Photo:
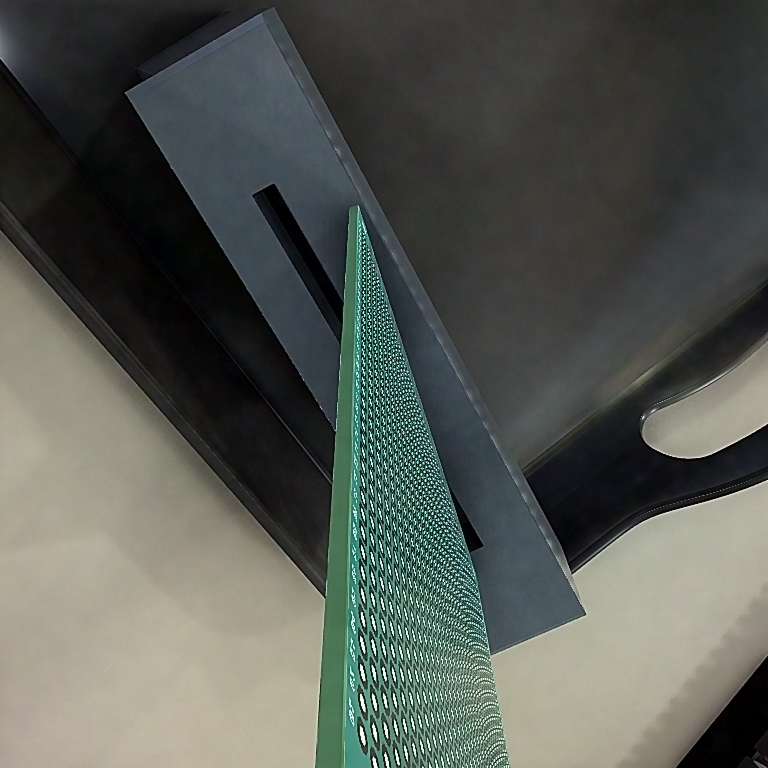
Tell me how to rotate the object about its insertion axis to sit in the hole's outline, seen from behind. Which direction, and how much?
Counterclockwise, 11 degrees
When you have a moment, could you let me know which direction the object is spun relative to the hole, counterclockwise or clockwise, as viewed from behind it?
Clockwise
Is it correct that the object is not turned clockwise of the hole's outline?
No
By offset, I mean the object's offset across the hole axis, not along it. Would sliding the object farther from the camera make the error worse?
Yes
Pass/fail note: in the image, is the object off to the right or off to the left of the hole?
Off to the right
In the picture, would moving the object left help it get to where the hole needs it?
Yes
